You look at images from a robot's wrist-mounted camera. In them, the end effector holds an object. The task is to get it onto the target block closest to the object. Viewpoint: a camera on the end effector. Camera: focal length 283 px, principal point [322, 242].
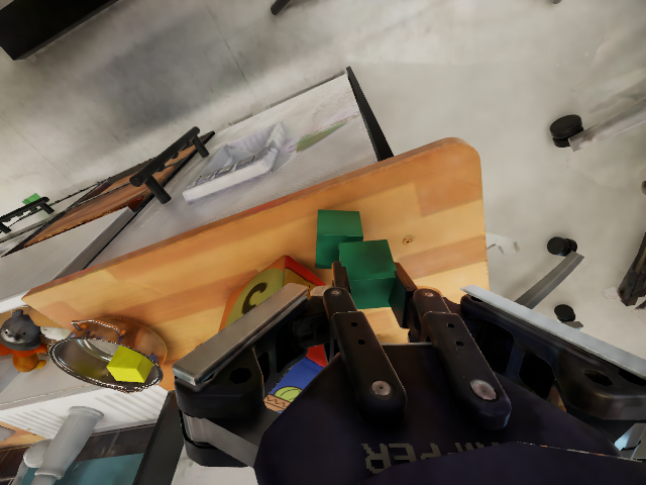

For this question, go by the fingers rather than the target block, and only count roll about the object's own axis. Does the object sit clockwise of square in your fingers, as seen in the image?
No
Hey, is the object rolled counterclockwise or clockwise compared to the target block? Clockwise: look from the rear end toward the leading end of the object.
counterclockwise
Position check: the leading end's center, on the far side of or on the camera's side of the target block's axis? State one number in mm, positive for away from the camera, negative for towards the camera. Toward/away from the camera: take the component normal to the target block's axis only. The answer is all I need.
2.1
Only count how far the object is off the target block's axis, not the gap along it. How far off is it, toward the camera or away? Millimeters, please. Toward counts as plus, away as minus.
-2.1 mm
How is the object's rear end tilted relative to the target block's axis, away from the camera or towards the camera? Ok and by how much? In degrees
away, 6.7 deg
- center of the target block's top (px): [338, 253]
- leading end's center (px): [362, 256]
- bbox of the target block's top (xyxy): [314, 234, 364, 270]
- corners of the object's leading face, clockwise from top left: [338, 242], [387, 238], [383, 269], [340, 273]
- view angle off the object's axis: 48.9 deg
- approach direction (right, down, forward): [0.01, -0.62, 0.78]
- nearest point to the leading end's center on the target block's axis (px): [338, 256]
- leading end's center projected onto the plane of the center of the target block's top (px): [361, 253]
